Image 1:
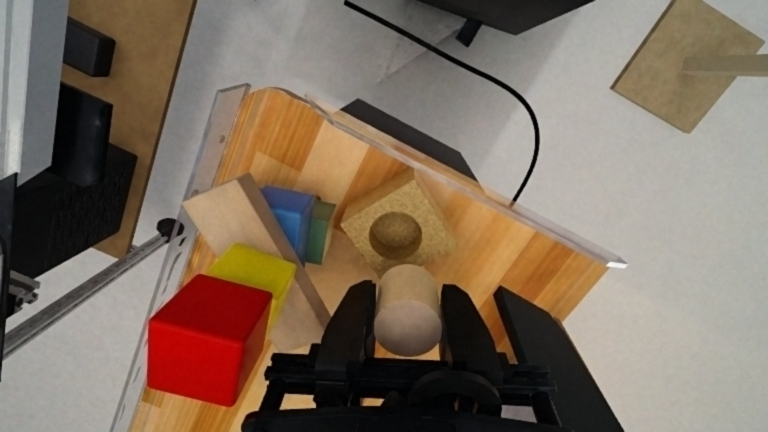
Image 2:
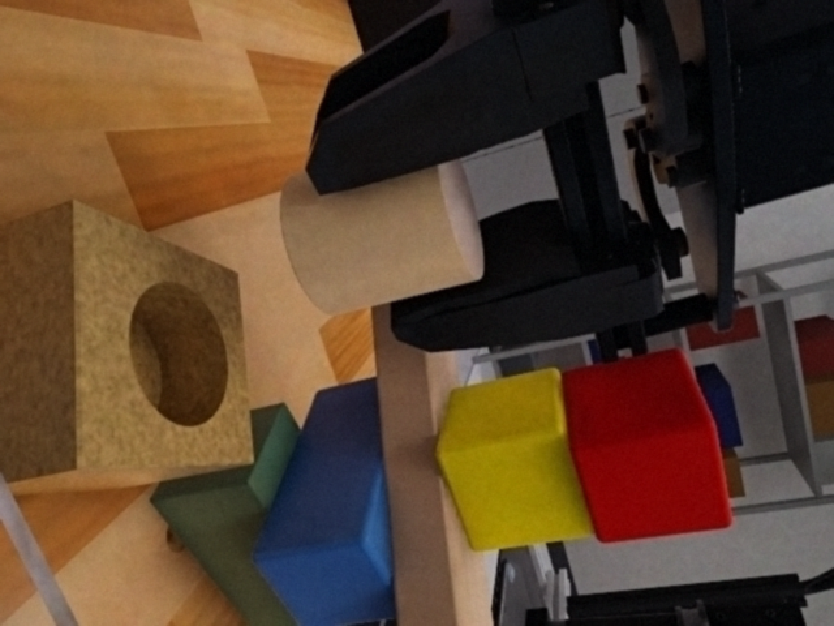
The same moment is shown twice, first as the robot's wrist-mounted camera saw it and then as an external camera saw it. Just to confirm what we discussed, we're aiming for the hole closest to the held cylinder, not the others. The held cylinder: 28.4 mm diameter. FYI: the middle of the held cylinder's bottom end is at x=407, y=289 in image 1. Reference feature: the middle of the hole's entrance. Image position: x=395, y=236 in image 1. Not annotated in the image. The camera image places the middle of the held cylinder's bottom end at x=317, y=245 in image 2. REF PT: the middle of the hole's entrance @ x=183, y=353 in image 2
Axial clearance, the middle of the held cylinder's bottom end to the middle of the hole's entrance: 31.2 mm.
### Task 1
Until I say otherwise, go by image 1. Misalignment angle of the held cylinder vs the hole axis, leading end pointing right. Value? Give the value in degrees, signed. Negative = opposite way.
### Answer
0

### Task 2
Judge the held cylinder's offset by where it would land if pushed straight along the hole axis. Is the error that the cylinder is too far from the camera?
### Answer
Yes

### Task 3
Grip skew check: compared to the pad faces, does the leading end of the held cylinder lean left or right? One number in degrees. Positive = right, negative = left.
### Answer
0

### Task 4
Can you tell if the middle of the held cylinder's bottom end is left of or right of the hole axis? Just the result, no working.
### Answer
right
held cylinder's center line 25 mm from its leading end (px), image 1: x=407, y=322
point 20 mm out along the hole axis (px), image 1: x=394, y=253
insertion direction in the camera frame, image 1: [0.05, -0.36, 0.93]
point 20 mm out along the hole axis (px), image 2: x=270, y=331
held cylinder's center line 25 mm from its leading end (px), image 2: x=437, y=211
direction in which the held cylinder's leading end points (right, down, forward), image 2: [-0.94, 0.22, 0.28]
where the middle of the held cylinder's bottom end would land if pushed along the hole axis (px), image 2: x=184, y=283
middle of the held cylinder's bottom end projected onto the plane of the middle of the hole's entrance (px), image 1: x=407, y=259

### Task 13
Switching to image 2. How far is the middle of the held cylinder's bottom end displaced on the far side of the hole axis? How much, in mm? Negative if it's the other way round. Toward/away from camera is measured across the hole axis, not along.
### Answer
7.1
